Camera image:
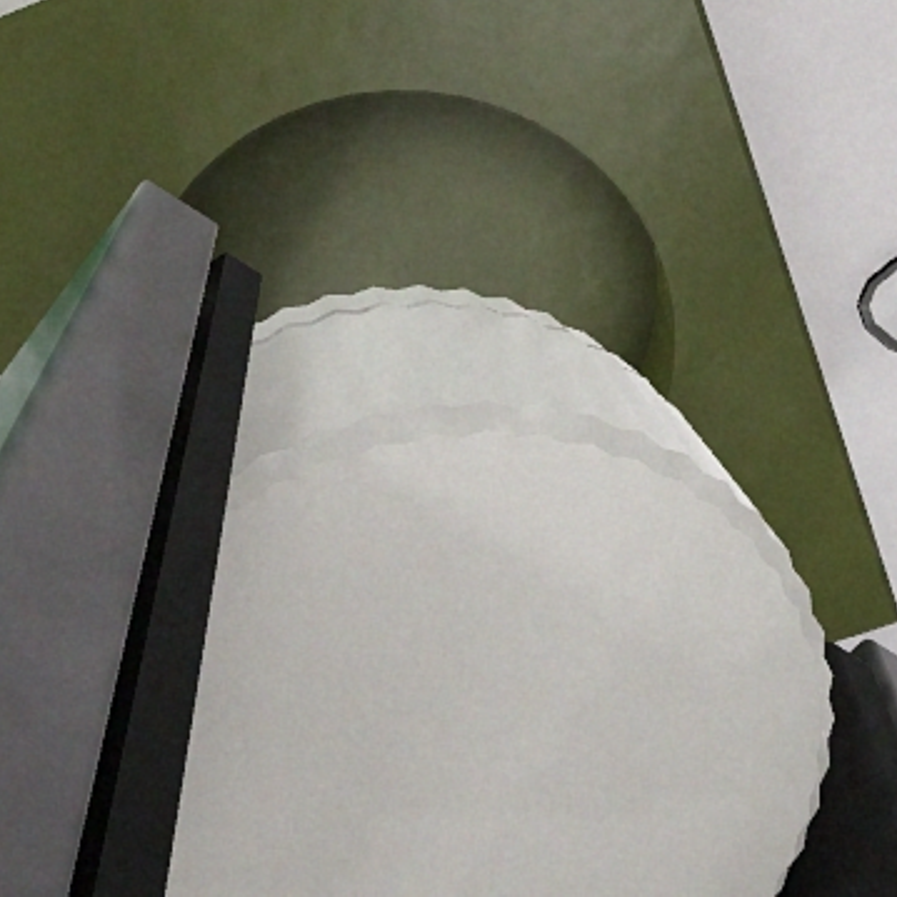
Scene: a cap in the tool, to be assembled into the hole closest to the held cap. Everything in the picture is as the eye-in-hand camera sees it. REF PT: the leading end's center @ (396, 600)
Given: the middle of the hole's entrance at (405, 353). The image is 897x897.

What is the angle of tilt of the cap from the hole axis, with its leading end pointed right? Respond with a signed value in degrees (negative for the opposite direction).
-10

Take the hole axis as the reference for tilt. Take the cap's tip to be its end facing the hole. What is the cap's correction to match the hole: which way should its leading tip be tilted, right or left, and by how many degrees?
Right, 10 degrees

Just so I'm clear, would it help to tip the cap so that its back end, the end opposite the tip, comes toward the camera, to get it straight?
No

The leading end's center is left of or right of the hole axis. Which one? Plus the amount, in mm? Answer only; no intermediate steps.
right, 0.4 mm

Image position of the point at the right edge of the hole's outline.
(673, 369)

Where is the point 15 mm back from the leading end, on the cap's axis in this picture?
(441, 750)

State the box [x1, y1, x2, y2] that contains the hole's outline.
[134, 89, 675, 583]

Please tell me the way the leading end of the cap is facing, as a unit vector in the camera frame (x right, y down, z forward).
[-0.19, -0.30, 0.93]

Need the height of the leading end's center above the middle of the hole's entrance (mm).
33.6 mm

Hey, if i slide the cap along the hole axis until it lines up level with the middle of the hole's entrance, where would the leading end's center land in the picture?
(409, 355)

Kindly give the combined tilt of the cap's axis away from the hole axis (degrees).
12 deg
